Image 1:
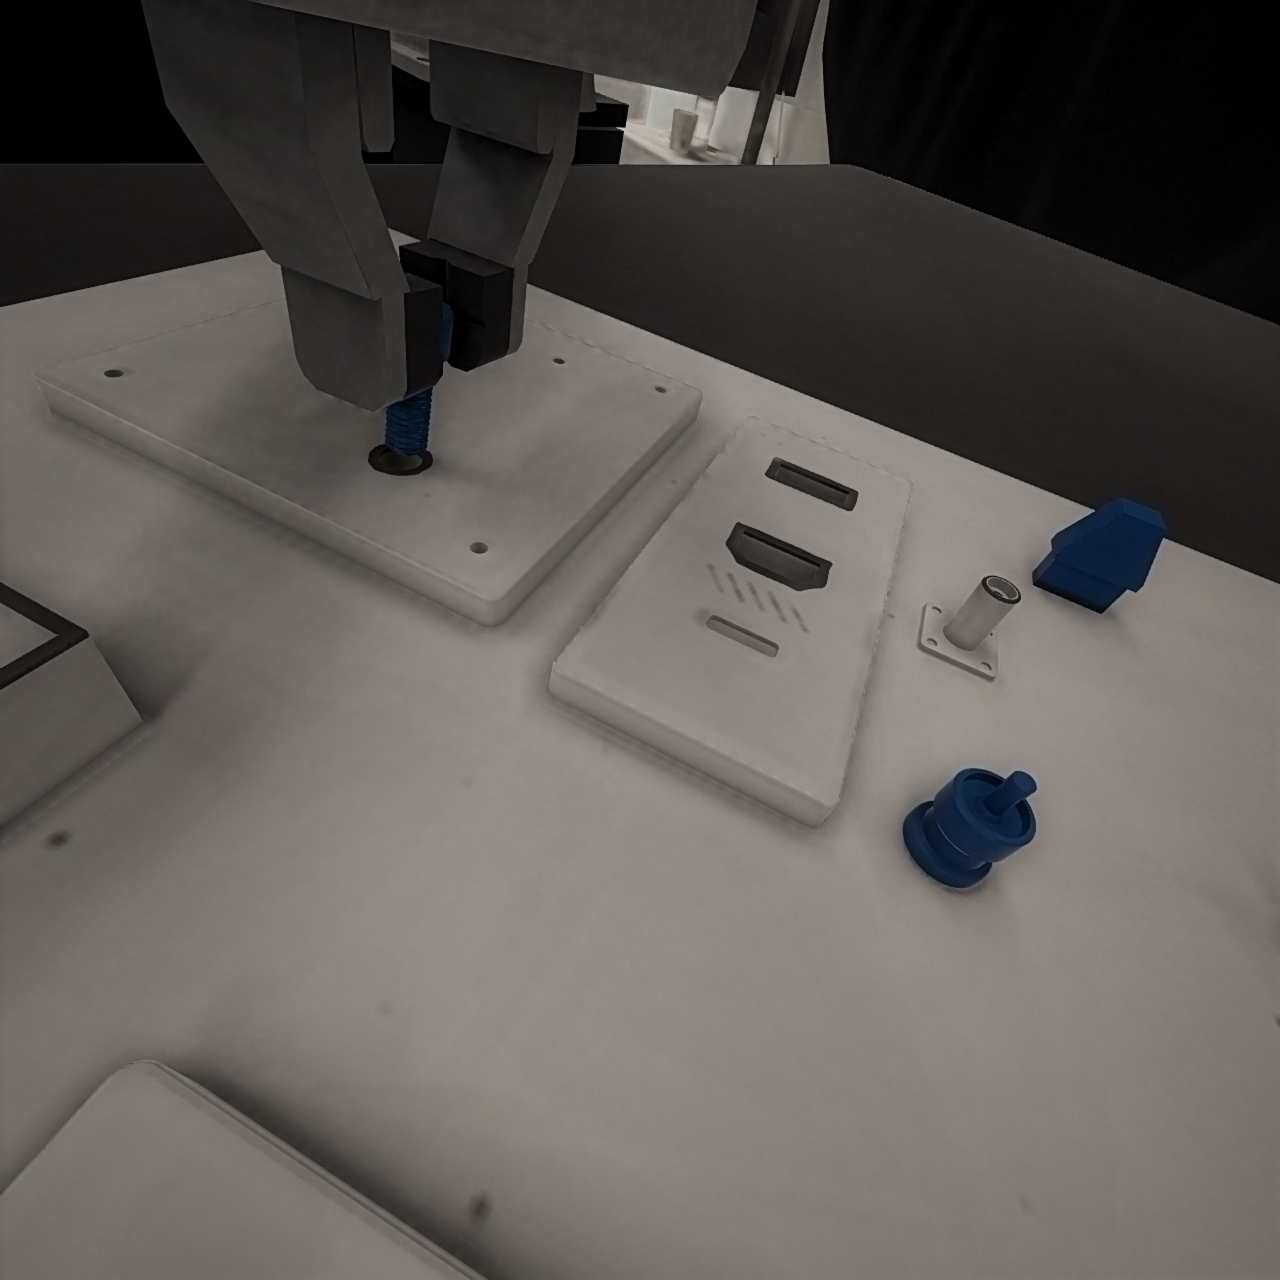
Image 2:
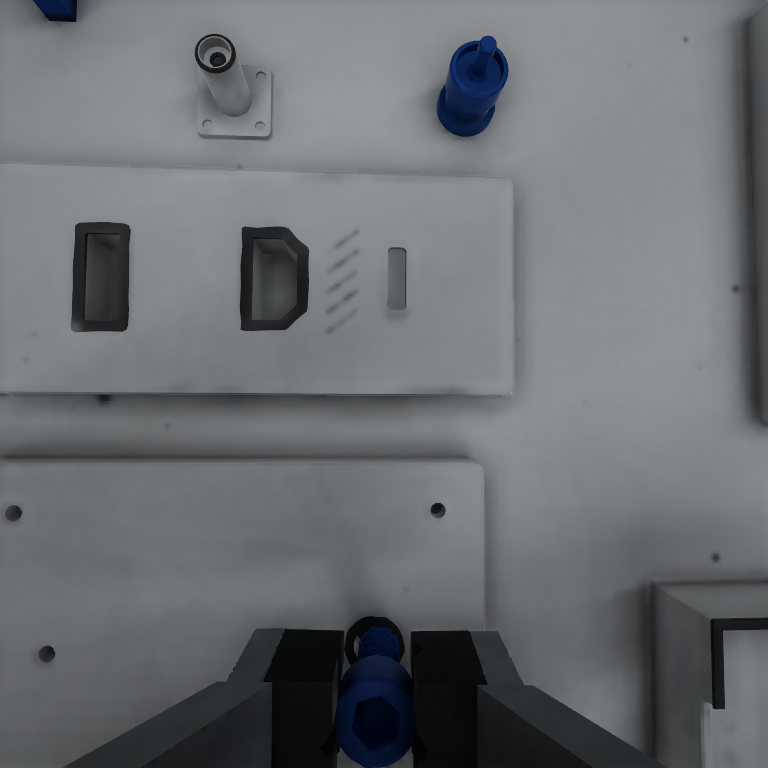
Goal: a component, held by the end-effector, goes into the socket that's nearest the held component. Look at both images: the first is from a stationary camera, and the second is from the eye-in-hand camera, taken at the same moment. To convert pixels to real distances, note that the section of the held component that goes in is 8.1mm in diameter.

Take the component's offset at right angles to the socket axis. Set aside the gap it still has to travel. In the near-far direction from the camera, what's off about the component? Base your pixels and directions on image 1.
It's too near the camera.
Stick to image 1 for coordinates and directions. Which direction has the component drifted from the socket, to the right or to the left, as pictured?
It has drifted to the right.
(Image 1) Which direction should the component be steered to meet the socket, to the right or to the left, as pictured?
It should be steered to the left.
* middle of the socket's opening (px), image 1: (400, 458)
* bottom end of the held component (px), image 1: (406, 445)
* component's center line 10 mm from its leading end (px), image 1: (409, 400)
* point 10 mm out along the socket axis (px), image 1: (397, 414)
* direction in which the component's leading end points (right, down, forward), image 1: [-0.31, 0.66, 0.68]
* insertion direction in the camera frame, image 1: [-0.21, 0.67, 0.71]
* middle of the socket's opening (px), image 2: (374, 645)
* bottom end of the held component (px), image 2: (378, 645)
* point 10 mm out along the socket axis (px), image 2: (376, 671)
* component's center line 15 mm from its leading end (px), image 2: (377, 680)
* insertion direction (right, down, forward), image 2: [-0.05, 0.05, 1.00]
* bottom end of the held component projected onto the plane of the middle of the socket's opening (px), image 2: (378, 634)
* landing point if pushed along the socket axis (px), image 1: (407, 464)
